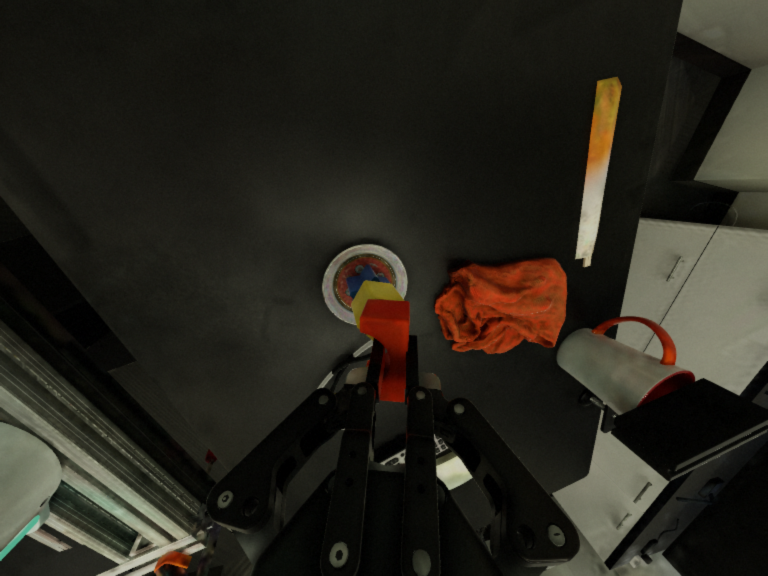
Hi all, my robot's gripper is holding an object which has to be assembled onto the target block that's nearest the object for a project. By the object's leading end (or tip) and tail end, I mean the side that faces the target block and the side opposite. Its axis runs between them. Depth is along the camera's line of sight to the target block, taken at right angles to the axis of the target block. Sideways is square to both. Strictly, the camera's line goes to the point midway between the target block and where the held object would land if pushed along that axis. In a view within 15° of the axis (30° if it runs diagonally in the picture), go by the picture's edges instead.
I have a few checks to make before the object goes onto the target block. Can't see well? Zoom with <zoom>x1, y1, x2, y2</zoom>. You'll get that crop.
<zoom>320, 280, 450, 410</zoom>
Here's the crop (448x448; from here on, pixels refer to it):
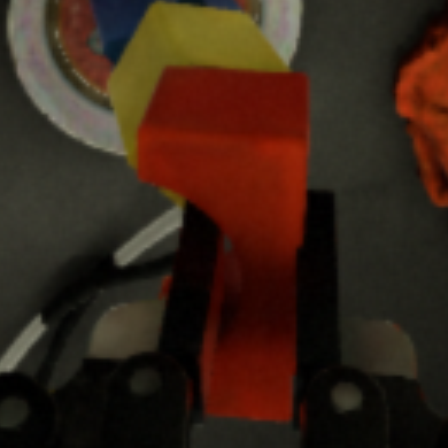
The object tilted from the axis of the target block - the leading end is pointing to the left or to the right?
right
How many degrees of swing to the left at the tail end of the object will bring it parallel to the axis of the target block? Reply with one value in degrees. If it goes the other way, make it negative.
-17.2
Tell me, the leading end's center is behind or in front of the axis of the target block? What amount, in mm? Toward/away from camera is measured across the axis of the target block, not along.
behind, 8 mm
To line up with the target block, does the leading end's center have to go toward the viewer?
yes
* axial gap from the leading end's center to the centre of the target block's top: 9 mm
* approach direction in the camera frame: [-0.24, -0.36, 0.90]
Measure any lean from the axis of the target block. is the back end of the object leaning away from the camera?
no
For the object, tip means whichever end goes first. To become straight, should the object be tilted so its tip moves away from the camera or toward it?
It should be tilted so its tip moves toward the camera.
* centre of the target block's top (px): (222, 142)
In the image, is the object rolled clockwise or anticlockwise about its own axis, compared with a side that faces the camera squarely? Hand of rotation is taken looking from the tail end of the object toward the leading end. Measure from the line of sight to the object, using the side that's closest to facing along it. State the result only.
anticlockwise
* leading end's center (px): (232, 199)
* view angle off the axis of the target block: 32.3 degrees
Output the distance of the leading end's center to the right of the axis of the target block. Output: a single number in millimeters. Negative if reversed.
-4
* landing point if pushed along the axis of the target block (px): (221, 177)
